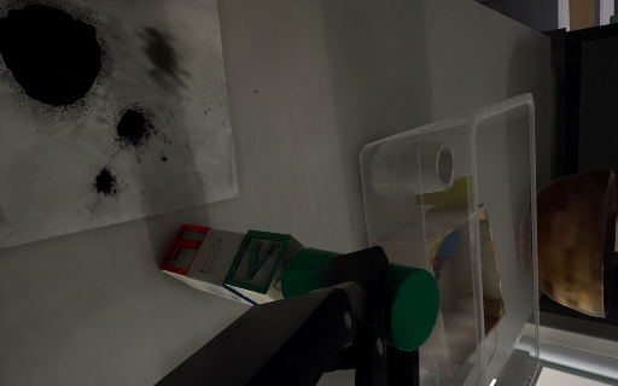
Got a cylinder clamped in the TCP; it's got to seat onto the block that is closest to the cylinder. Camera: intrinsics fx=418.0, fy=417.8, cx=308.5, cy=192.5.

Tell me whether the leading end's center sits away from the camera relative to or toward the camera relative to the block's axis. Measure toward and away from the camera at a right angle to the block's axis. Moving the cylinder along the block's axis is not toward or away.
Toward
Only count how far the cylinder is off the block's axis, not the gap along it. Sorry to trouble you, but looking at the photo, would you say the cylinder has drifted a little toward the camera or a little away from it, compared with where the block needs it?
toward
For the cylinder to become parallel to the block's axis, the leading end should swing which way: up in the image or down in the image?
Down
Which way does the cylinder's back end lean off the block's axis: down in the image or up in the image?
Down
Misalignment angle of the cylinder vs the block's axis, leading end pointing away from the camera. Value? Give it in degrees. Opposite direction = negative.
10
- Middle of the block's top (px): [297, 277]
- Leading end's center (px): [305, 278]
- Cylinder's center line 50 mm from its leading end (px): [392, 305]
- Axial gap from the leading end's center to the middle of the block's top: 8.0 mm
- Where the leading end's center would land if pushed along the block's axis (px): [292, 275]
